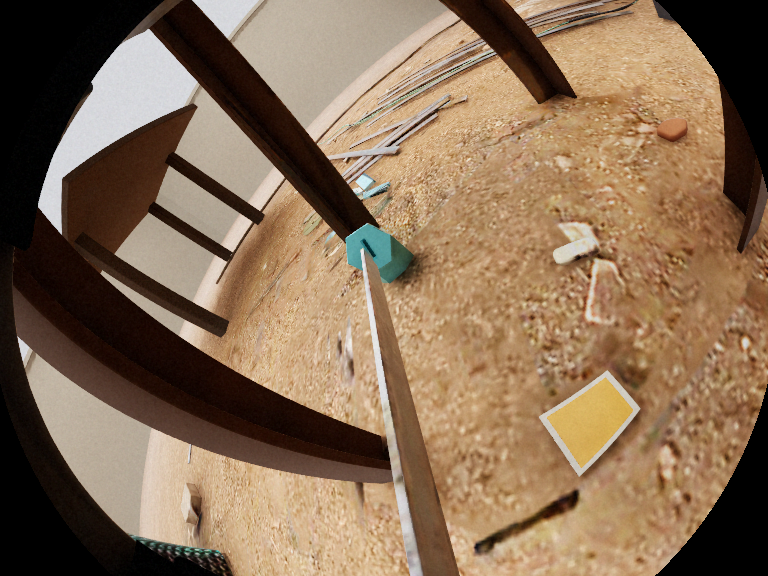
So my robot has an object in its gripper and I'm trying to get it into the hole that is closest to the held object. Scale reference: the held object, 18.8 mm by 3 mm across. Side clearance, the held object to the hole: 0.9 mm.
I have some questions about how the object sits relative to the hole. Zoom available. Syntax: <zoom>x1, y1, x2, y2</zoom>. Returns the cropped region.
<zoom>330, 210, 430, 310</zoom>
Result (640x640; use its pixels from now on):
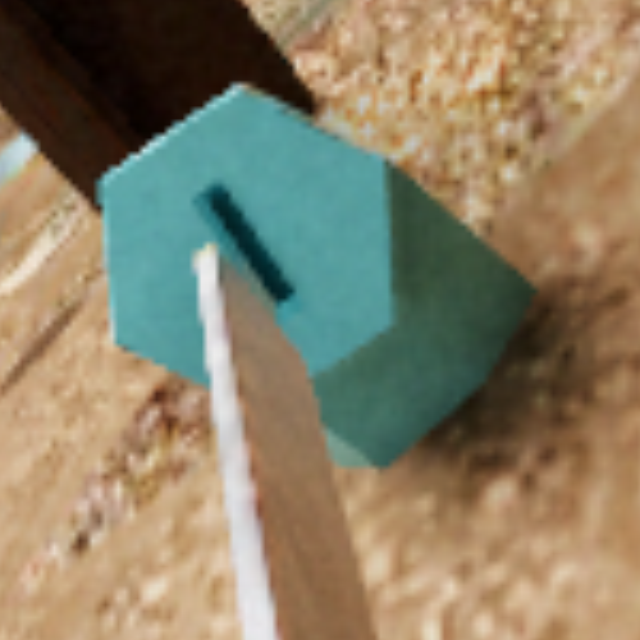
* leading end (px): [250, 309]
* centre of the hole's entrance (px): [248, 253]
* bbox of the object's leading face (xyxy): [192, 240, 306, 376]
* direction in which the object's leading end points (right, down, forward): [-0.12, -0.44, 0.89]

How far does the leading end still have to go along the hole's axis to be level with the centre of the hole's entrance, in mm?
Hard to tell from nearly end-on: about 10 to 34 mm. A side view would settle it.
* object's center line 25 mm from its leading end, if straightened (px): [244, 350]
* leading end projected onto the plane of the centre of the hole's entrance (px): [256, 273]

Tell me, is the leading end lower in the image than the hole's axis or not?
yes

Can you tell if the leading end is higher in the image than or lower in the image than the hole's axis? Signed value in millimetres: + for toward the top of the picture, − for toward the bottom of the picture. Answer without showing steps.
-3

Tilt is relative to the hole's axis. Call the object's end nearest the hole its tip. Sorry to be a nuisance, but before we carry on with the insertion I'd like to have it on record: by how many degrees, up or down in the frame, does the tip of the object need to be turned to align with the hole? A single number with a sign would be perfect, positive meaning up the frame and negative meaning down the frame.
-10°

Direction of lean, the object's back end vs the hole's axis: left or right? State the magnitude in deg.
5° right

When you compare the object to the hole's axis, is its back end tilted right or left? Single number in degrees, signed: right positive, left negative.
5
